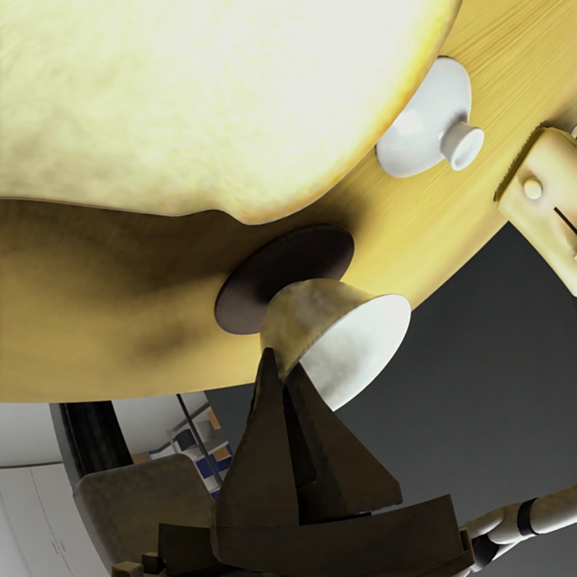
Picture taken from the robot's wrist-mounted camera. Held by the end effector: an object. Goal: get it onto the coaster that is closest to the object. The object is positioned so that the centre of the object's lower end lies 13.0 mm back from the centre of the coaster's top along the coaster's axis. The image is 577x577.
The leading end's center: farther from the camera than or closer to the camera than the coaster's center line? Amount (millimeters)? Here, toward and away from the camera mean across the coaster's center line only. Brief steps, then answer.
Leading end at (291, 307), coaster at (290, 288)
Gap along the axis ≈ 13.0 mm
Pushed straight on, it lands at (280, 290)
Its miss has a component of 3.9 px closer to the camera
Scale that way ≈ 0.72 px/mm
Offset = 3.9 / 0.72 = 5.4 mm
=> Closer, 5.4 mm
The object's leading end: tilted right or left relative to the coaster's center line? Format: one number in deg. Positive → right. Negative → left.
-8
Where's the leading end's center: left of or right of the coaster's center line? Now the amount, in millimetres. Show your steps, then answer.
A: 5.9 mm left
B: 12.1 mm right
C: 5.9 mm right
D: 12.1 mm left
Leading end at (291, 307), coaster at (290, 288)
Gap along the axis ≈ 13.0 mm
Pushed straight on, it lands at (280, 290)
Its miss has a component of 9.6 px left
Scale that way ≈ 1.64 px/mm
Offset = 9.6 / 1.64 = 5.9 mm
=> A
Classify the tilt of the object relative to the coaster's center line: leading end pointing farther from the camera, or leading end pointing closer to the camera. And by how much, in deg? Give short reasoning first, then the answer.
If it were straight, the object would be seen about 67° from end-on
It's seen about 52° from end-on
Its tail end leans 67 - 52 = 15° closer to the camera, so its leading end points farther from the camera
=> Farther, 15 degrees
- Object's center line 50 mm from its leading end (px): (346, 366)
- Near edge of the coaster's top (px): (266, 249)
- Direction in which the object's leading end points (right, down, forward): [-0.53, -0.54, 0.65]
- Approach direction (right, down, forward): [-0.50, -0.75, 0.44]
